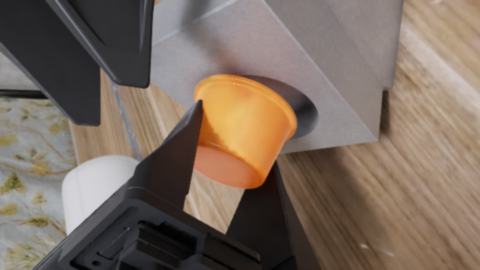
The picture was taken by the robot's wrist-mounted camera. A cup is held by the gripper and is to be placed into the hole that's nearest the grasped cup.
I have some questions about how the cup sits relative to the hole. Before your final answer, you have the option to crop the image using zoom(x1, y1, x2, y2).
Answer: zoom(140, 10, 390, 260)
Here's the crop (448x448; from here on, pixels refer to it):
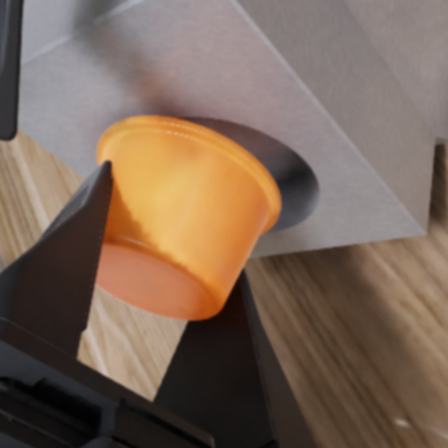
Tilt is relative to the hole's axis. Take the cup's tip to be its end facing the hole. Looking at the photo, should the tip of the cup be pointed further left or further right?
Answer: It should be pointed further left.
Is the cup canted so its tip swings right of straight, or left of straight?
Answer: Right
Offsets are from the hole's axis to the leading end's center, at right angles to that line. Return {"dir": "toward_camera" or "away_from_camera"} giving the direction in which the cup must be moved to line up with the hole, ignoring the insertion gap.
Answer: {"dir": "away_from_camera"}
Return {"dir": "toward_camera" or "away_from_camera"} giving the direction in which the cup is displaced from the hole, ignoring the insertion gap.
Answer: {"dir": "toward_camera"}
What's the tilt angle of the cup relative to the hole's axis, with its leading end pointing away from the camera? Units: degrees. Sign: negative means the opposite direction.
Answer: 0.1
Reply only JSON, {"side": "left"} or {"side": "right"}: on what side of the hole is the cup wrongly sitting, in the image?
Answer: {"side": "left"}
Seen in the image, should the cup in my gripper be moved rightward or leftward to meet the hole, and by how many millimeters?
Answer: Rightward, 10.0 mm
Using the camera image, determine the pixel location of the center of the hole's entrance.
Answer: [219, 181]
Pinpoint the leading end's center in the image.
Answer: [187, 181]
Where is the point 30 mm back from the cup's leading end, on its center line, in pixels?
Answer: [154, 259]
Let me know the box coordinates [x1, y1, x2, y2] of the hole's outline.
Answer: [124, 117, 320, 233]
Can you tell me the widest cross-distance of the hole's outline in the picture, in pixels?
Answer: 200 px
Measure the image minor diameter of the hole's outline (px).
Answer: 107 px
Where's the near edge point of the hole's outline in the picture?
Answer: [238, 123]
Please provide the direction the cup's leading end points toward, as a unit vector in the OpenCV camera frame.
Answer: [0.34, -0.82, 0.46]
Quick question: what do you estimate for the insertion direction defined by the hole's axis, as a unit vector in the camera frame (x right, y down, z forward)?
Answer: [0.25, -0.85, 0.46]
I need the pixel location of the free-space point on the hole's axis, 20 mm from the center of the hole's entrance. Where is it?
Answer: [205, 233]
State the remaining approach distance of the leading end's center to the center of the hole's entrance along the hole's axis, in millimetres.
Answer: 4.2 mm
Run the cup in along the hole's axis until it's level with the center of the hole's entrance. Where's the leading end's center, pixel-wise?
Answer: [191, 170]
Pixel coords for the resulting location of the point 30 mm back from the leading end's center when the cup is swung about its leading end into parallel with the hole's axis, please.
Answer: [163, 262]
